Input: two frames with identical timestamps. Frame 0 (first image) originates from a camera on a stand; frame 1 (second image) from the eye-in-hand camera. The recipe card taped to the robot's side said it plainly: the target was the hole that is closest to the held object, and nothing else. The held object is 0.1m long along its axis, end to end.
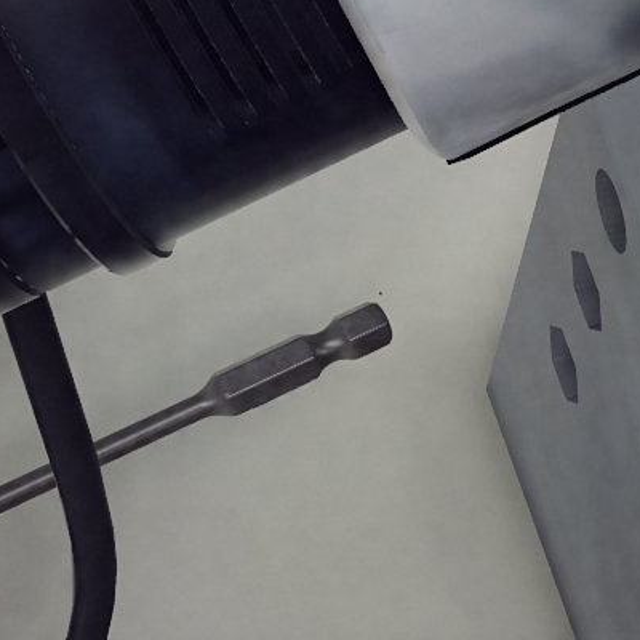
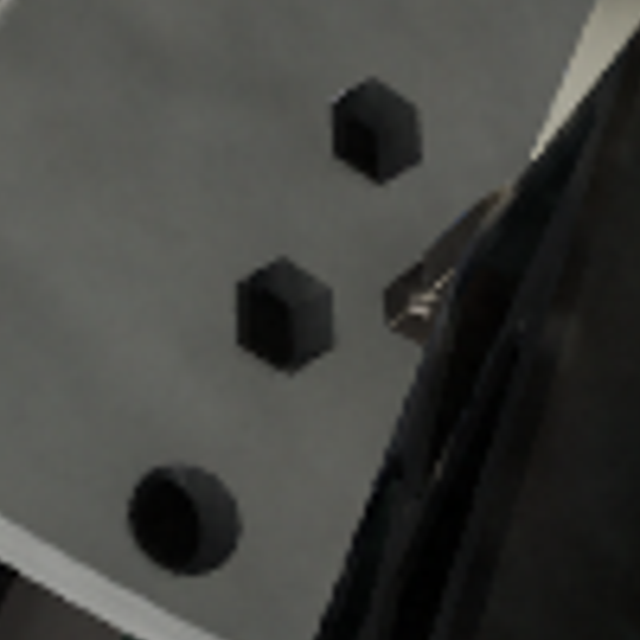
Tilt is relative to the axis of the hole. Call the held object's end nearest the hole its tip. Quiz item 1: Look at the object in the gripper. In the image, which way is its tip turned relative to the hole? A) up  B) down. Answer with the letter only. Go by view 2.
B
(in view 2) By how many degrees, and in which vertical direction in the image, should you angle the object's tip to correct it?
9° up
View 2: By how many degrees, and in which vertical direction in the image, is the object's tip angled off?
9° down
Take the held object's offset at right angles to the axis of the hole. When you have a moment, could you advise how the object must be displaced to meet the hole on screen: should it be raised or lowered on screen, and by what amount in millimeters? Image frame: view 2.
Raised, 4.3 mm
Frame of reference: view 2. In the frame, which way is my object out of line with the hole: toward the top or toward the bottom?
bottom
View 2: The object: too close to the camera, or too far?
Too close
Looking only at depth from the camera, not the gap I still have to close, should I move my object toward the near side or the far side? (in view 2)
Toward the far side.
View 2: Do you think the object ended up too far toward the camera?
Yes
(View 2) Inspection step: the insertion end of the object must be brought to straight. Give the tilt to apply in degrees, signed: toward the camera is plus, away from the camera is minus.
4°
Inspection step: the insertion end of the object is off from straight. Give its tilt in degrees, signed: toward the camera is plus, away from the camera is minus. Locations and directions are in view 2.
-4°
